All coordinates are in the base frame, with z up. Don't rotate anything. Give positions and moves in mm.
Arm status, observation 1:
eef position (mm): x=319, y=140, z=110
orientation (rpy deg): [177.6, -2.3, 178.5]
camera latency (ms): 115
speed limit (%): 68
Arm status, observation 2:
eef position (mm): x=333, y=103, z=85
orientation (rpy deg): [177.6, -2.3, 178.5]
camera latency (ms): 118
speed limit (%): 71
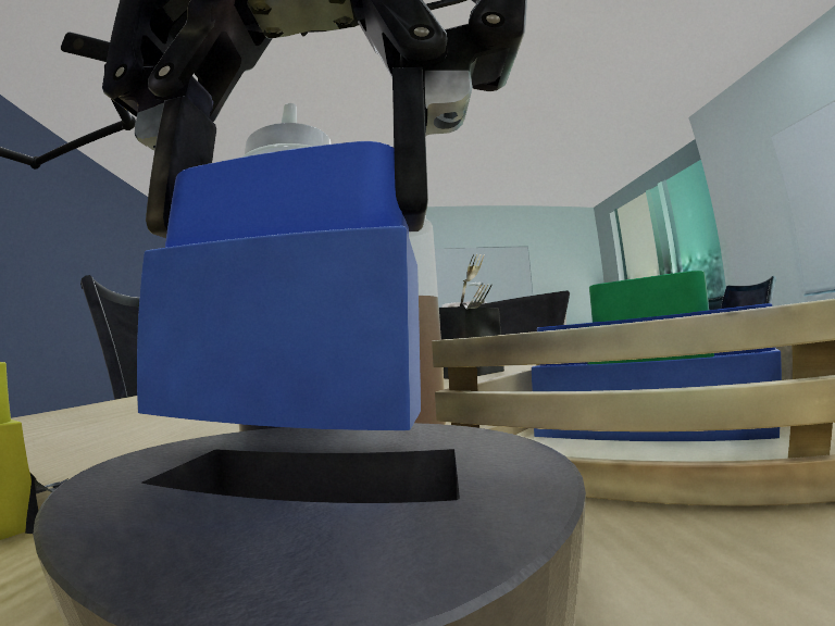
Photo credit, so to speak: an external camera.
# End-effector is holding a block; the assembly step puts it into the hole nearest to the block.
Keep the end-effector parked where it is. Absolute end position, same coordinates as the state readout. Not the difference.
x=333, y=103, z=85

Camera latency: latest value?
118 ms

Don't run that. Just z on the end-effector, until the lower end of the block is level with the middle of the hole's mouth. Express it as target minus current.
x=0, y=0, z=-11

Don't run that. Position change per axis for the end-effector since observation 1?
x=14, y=-37, z=-25
